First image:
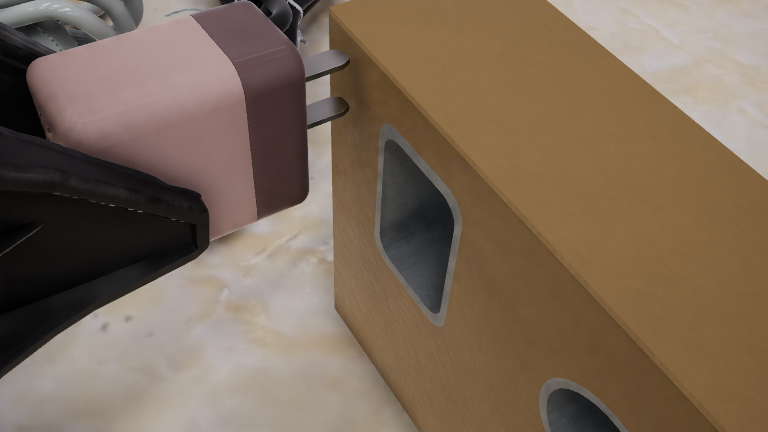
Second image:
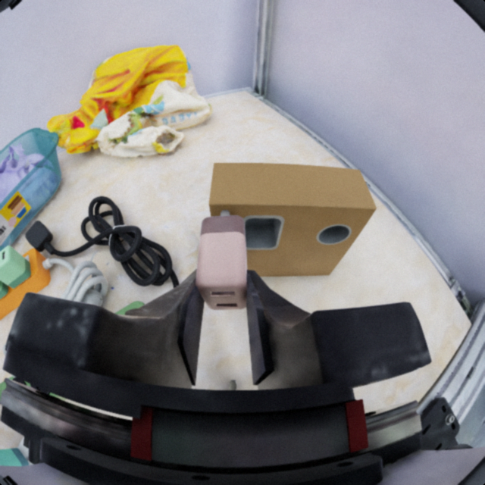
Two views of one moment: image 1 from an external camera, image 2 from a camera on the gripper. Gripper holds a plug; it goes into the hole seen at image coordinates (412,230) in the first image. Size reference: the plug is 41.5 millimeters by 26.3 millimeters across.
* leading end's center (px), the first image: (345, 80)
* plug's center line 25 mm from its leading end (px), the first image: (243, 116)
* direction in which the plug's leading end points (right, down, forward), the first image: [0.83, -0.37, 0.41]
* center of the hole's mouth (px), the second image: (261, 234)
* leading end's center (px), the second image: (226, 216)
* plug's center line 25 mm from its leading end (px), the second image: (225, 245)
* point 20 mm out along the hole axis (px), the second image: (262, 256)
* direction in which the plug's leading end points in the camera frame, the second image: [-0.02, -0.82, 0.57]
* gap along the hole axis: 1.9 mm
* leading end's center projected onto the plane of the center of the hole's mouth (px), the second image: (226, 214)
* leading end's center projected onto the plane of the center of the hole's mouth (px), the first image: (353, 77)
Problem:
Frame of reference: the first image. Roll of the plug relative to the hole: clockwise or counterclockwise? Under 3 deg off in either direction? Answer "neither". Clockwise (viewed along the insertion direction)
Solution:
counterclockwise
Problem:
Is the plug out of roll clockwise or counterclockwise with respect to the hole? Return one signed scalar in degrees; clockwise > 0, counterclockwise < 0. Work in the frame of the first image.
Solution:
-3.7
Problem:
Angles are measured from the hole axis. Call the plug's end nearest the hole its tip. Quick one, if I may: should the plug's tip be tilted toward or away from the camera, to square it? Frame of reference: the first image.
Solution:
Toward
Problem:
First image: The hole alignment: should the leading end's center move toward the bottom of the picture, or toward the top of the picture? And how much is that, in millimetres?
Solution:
37.0 mm down
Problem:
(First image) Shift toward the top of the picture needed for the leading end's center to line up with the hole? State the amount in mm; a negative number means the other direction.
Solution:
-37.0
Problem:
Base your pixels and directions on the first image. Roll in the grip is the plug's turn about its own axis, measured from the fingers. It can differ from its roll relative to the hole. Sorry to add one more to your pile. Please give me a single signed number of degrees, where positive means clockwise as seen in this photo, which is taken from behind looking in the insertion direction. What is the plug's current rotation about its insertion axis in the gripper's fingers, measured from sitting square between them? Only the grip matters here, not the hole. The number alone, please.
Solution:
-5.4
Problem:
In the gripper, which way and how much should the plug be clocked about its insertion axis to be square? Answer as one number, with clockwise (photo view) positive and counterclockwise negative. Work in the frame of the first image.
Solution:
5.4°
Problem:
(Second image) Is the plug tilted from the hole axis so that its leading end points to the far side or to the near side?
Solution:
far side
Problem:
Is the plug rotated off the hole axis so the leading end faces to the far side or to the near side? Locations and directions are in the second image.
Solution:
far side
